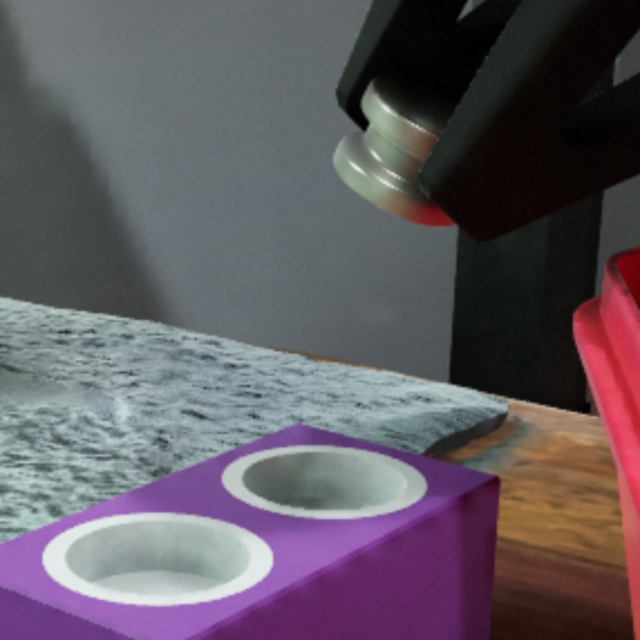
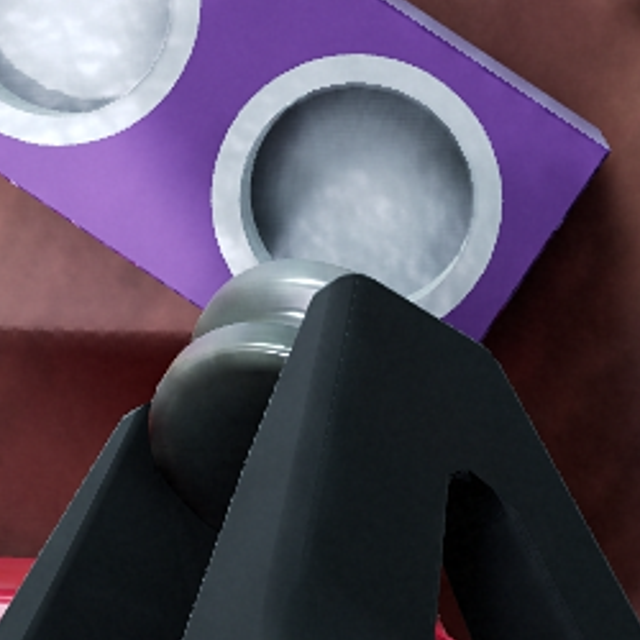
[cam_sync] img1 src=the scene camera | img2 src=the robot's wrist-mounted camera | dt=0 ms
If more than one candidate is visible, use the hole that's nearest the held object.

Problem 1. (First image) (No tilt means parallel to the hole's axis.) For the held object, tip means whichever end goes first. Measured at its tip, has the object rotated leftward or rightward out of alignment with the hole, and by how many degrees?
Leftward, 23°

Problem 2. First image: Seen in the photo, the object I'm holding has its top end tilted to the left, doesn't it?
No

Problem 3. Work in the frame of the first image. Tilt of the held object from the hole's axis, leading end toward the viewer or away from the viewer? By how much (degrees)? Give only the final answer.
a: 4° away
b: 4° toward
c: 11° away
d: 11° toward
c

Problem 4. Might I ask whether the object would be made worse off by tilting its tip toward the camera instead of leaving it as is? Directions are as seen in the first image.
No

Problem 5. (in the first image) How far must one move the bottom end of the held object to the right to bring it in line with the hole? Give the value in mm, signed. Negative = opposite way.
-7.2

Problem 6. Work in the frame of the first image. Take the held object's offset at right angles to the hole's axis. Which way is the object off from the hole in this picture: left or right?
right

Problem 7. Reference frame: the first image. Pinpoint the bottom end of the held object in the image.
[395, 189]

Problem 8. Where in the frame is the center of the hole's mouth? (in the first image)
[323, 480]

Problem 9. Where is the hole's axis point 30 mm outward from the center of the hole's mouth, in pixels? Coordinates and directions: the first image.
[332, 247]

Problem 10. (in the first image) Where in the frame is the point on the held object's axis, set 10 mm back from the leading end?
[433, 117]

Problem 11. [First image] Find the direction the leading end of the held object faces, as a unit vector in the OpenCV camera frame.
[-0.39, 0.79, 0.48]

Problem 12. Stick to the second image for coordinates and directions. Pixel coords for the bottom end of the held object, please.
[317, 360]

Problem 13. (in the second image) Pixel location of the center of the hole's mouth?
[356, 200]

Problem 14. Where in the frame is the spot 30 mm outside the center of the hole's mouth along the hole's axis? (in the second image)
[318, 243]

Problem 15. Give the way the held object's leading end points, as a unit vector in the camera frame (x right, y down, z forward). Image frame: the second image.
[0.23, -0.46, 0.86]

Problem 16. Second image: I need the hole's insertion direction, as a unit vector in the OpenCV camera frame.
[0.06, -0.07, 1.00]

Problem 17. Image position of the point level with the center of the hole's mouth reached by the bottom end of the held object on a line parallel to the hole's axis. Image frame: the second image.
[363, 280]

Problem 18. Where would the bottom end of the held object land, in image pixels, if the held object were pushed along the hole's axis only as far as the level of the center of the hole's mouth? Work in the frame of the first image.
[381, 481]

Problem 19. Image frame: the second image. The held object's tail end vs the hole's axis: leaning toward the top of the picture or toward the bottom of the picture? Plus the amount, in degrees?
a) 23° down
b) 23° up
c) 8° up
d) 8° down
a

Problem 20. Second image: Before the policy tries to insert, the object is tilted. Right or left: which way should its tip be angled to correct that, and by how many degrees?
Left, 10 degrees

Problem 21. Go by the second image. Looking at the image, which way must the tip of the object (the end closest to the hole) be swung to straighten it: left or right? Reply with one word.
left
